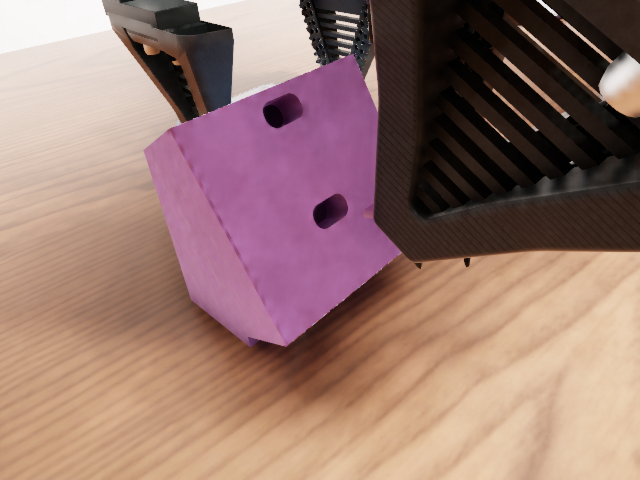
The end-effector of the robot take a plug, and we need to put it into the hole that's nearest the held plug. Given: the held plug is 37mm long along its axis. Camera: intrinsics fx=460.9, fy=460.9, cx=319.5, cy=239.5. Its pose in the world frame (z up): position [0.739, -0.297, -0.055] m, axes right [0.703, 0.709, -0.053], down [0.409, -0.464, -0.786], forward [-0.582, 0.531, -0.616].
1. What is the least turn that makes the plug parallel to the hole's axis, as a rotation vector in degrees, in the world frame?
[0, -15, 0]

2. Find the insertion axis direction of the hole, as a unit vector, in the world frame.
[-0.85, 0.00, -0.52]

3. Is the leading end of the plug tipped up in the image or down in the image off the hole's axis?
Up

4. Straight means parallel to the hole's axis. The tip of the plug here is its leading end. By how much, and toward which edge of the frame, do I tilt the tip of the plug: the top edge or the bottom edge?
14° toward the bottom edge

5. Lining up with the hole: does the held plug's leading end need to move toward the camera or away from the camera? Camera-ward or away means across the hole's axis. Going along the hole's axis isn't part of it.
Toward

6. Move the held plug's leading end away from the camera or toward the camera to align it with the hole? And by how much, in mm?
Toward, 2.5 mm

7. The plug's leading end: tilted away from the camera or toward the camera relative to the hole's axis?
Toward

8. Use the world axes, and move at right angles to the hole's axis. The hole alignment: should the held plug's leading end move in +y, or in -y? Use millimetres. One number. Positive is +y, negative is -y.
-2.1

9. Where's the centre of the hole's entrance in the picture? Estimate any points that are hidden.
(330, 211)

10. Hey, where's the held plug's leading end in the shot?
(373, 207)

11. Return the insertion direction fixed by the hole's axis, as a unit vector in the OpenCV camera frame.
[-0.57, 0.06, 0.82]

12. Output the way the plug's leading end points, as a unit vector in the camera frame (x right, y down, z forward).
[-0.66, -0.17, 0.73]

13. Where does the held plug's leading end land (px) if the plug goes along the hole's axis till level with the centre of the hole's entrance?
(338, 213)
